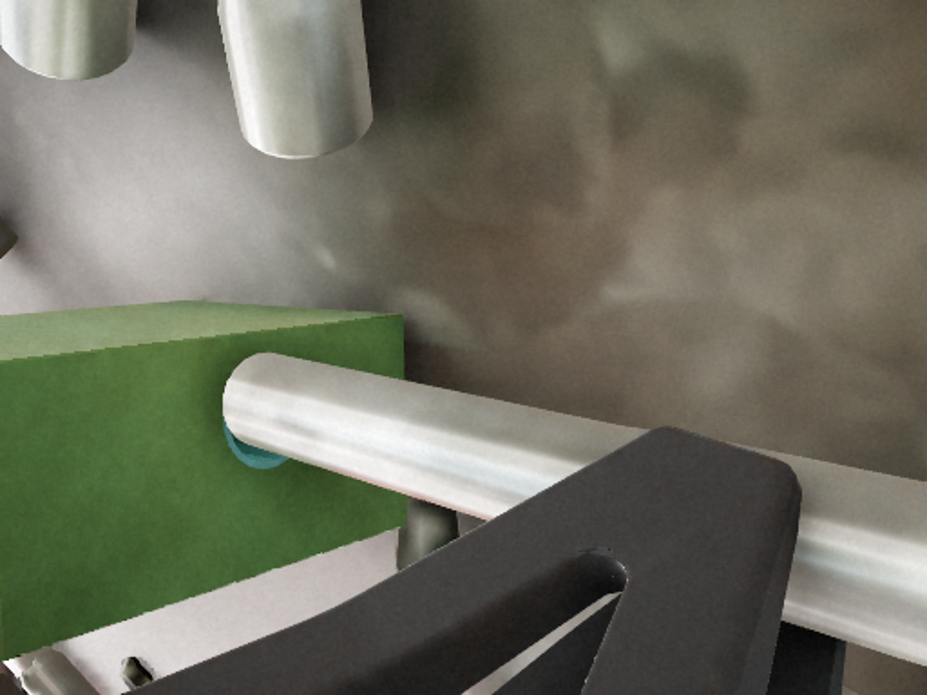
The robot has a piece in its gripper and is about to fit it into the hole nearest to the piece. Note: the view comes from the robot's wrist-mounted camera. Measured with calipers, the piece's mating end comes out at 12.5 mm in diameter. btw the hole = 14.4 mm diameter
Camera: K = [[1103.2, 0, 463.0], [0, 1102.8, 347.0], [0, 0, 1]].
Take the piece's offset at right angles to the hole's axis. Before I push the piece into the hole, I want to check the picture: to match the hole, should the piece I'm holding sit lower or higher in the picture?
lower
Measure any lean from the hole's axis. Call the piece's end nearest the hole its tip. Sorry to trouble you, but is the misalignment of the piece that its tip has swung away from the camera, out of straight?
Yes
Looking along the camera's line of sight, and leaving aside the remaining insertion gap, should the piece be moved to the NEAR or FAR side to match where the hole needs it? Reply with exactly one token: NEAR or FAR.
FAR
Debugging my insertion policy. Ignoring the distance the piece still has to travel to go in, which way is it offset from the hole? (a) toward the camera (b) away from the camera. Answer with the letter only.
a
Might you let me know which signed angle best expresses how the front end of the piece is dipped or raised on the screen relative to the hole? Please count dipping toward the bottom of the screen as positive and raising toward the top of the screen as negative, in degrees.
-4°
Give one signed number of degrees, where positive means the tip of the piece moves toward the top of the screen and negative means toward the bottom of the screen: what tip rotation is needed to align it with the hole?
-4
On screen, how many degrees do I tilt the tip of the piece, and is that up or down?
4°, down
